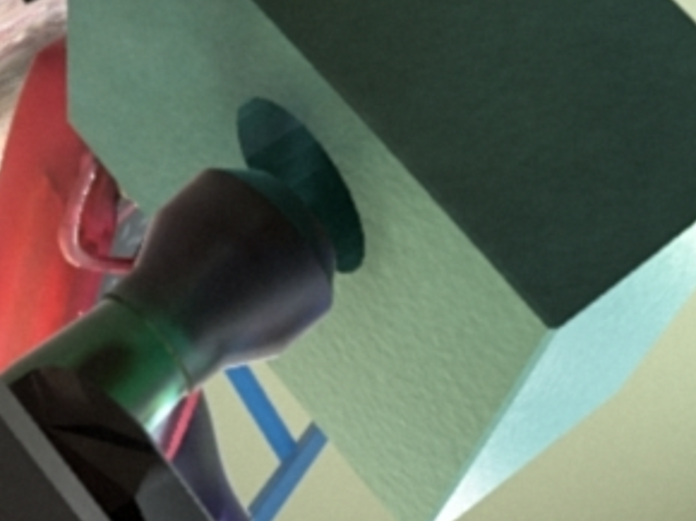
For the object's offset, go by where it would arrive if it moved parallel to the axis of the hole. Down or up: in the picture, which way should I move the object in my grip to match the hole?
up
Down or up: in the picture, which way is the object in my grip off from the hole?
down
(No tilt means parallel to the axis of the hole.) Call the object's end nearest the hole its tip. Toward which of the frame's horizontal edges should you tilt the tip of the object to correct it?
Toward the bottom edge
